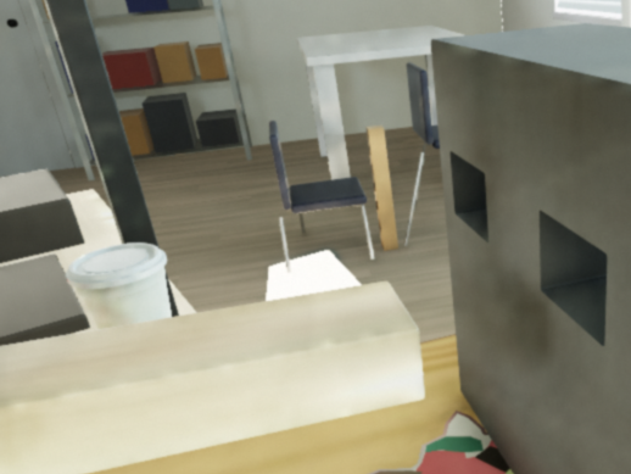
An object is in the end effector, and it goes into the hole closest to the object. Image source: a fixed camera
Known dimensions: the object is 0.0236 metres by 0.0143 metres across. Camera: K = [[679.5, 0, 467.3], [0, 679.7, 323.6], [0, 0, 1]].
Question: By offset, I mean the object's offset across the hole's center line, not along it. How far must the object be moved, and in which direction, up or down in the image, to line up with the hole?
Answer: 4.9 mm up
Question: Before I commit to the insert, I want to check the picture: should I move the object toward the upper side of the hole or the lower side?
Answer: Move it toward the upper side in the picture.
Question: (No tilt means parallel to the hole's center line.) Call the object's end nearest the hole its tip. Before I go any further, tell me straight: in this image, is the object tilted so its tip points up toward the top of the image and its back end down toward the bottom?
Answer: No
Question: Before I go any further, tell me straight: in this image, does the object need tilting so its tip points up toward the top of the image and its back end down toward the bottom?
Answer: Yes
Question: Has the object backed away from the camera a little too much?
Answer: Yes
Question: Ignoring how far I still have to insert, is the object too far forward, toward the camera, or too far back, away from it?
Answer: It's too far back.
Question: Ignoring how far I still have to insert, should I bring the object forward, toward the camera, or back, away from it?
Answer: I should bring it forward.
